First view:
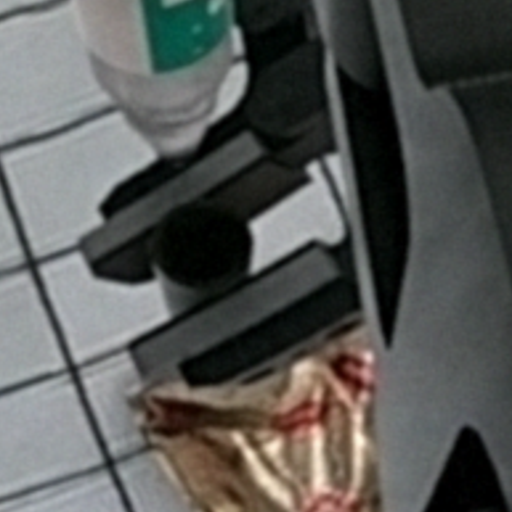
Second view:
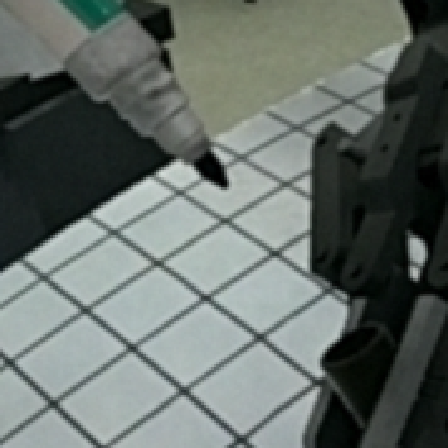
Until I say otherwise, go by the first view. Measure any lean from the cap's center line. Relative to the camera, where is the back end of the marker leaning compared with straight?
Away from the camera
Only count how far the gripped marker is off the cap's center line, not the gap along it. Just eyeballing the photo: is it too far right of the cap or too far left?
It's too far left.
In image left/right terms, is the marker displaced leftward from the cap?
Yes
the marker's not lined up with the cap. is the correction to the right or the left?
to the right
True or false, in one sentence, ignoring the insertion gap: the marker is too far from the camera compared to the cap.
False, it is not too far from the camera.
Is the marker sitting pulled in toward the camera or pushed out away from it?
Pulled in toward the camera, 3 mm.
